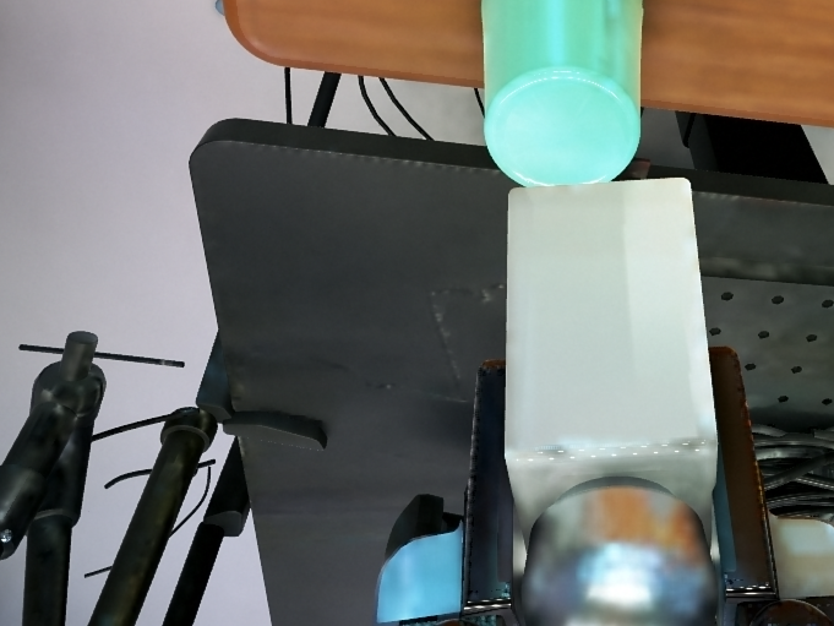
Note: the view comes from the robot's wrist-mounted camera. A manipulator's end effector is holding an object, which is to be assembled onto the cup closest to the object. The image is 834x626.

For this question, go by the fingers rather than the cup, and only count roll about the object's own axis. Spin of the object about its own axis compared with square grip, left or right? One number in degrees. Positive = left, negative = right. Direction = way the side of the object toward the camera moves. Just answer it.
0

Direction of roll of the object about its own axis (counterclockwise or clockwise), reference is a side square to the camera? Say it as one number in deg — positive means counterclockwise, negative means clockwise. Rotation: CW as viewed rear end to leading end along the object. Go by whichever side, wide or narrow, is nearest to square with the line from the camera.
1

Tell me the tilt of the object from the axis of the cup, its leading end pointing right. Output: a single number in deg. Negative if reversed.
1

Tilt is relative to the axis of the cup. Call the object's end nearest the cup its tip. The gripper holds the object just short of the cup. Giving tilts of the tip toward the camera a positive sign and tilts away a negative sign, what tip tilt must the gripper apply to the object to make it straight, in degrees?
+3°

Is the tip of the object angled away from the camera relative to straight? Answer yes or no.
yes

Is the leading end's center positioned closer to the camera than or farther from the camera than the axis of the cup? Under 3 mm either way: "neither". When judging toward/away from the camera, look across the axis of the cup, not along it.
neither

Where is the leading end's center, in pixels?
(603, 249)

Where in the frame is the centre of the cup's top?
(562, 137)

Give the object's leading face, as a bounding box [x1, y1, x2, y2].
[507, 174, 689, 315]

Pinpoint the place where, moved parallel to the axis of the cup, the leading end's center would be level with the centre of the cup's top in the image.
(596, 135)
